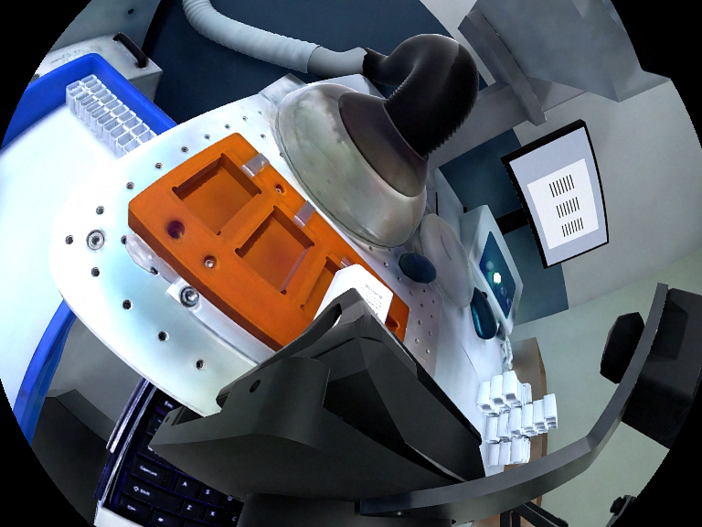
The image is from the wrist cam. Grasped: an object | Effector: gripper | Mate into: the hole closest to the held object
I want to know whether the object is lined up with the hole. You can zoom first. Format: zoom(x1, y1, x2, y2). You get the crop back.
zoom(220, 210, 440, 430)
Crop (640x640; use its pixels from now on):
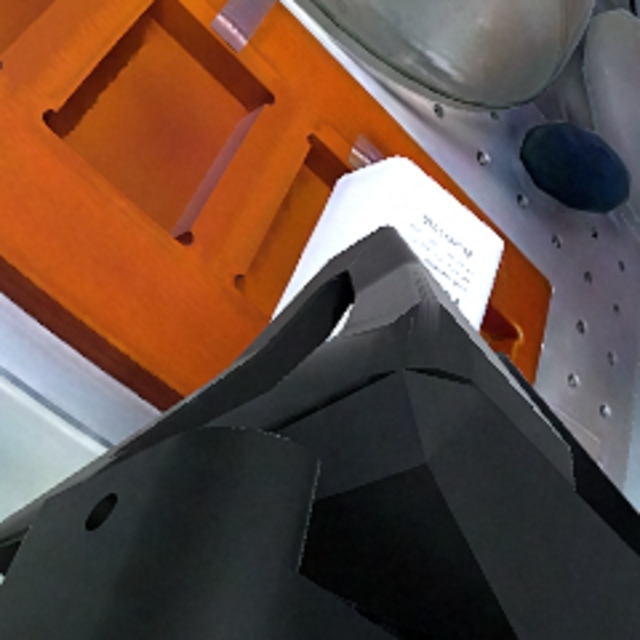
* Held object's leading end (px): x=351, y=309
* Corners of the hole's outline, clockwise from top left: x=311, y=130, x=413, y=228, x=357, y=385, x=230, y=285
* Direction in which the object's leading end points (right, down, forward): [-0.62, 0.23, 0.75]
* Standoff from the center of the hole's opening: 11.3 mm
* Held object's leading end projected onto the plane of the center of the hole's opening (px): x=316, y=319
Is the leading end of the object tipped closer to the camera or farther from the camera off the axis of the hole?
Farther
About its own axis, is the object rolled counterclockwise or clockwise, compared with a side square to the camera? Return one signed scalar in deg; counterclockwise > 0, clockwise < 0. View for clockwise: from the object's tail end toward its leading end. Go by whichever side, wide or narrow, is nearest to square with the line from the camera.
-35
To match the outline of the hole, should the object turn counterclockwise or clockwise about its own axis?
Clockwise
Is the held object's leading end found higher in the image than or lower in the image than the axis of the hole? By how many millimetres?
12.8 mm lower
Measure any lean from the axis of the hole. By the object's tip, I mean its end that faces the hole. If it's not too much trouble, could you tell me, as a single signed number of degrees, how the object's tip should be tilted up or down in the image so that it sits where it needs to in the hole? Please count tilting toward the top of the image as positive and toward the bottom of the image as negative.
-5°
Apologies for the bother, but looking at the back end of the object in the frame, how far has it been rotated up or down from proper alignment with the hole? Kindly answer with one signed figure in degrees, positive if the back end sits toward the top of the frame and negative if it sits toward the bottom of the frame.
-5°
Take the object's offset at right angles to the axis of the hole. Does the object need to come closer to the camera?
No.
